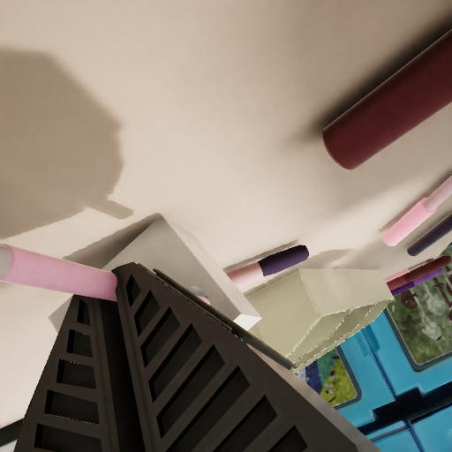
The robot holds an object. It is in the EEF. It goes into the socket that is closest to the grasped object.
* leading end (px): (202, 306)
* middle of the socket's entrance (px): (191, 303)
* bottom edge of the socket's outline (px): (188, 320)
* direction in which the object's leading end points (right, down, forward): [0.34, 0.24, 0.91]
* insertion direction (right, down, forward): [0.25, 0.21, 0.95]
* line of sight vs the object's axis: 23 deg
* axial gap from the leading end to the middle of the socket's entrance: 6 mm
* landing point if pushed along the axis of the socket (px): (209, 307)
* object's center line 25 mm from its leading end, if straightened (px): (163, 299)
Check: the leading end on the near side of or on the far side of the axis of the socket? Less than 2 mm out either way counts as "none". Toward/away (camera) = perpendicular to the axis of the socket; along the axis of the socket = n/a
near side
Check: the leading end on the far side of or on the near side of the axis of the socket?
near side
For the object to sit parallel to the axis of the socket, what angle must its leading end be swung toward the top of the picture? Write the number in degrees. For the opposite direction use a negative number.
1
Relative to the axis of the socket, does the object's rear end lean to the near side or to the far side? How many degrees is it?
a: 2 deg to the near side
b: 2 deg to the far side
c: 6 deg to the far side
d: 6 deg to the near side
c
